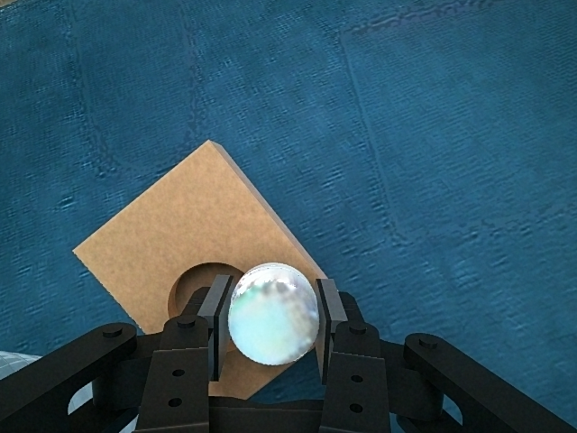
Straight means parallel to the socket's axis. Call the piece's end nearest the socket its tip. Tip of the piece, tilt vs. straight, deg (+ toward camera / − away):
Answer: 3°

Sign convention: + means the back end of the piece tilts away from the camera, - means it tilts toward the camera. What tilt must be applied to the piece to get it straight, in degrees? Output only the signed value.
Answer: -3

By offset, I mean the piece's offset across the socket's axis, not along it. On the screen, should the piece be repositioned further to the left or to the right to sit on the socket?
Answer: It should be repositioned further to the left.

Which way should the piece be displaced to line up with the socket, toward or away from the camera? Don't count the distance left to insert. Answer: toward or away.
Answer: away

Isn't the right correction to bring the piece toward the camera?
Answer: No

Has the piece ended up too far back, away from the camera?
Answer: No
